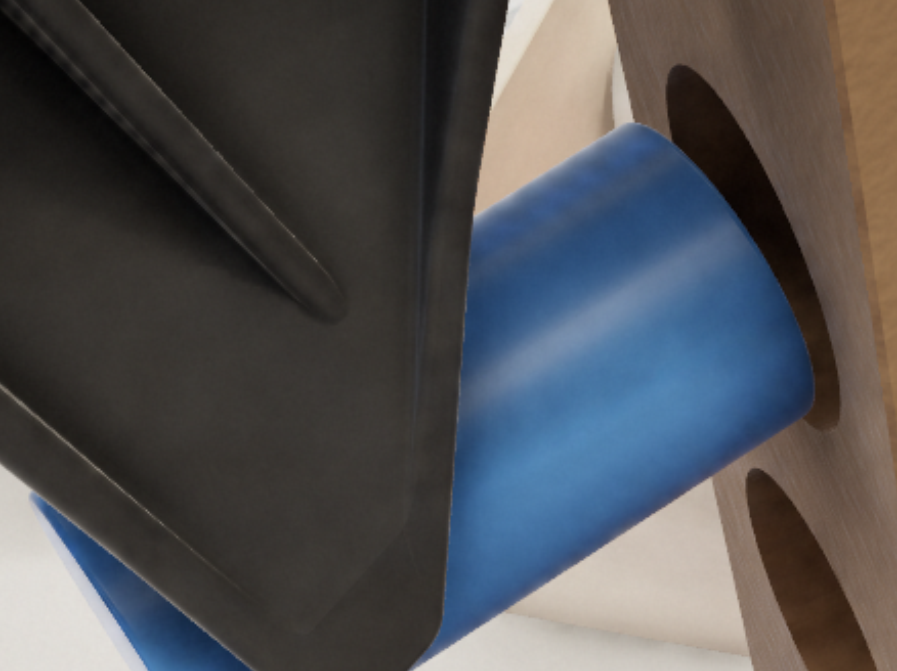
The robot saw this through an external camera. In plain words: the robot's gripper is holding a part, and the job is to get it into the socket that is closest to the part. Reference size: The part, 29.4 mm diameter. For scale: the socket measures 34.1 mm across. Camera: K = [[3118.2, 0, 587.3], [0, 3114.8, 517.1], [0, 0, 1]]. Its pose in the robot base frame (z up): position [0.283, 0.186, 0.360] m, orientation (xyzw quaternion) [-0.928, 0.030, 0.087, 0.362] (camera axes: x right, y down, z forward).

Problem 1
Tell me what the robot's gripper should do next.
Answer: Tilt the part's tail end 9° toward the top of the picture and 4° to the far side, pivoting on its leading end. Then push it straight in.
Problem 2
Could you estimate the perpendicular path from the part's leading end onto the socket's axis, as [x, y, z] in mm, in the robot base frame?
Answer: [0.0, 0.1, 0.3]
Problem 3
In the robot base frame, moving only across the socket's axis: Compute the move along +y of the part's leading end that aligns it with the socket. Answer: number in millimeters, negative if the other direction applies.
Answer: 0
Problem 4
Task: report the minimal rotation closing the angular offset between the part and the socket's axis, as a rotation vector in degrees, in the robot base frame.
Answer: [-2, 4, -9]
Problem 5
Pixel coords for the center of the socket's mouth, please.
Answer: (751, 250)
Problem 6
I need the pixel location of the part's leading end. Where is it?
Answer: (717, 268)
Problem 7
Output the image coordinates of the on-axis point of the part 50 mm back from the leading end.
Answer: (222, 582)
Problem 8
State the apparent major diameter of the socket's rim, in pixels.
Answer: 398 px
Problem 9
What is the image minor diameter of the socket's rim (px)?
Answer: 87 px
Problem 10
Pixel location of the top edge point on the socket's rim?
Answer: (673, 66)
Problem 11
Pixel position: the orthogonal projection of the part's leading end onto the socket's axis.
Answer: (716, 265)
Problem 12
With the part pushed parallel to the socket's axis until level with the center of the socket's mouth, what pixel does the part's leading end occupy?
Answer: (752, 253)
